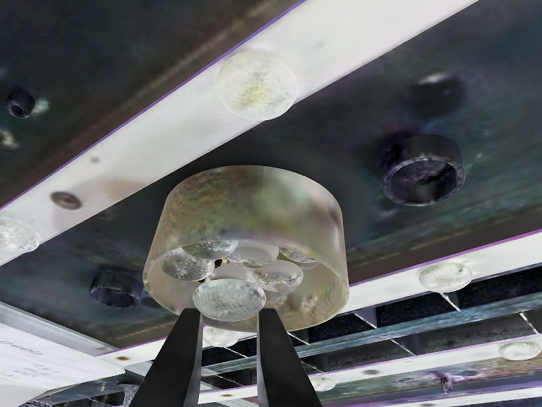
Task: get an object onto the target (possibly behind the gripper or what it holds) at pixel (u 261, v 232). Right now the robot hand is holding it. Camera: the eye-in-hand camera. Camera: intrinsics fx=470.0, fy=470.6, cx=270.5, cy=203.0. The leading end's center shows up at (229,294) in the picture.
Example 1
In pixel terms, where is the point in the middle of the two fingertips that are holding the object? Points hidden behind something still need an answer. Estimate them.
(233,313)
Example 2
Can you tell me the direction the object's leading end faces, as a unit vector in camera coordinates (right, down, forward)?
[-0.02, -0.81, 0.59]
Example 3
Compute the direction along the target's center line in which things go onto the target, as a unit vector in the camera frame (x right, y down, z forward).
[0.07, -0.80, 0.60]
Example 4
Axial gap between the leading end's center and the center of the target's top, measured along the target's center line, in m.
0.0199 m
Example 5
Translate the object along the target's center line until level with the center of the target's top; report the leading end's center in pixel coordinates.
(239,219)
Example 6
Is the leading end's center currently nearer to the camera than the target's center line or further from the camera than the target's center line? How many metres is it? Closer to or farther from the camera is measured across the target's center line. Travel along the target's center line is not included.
0.0046 m nearer
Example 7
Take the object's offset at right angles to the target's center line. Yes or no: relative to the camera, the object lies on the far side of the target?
No
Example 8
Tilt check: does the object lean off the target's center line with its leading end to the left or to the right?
left
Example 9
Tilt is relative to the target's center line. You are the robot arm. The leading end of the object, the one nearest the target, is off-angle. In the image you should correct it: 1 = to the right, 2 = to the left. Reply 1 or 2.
1
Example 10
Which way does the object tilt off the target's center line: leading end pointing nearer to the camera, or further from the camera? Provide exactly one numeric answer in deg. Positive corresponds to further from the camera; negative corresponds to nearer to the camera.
0
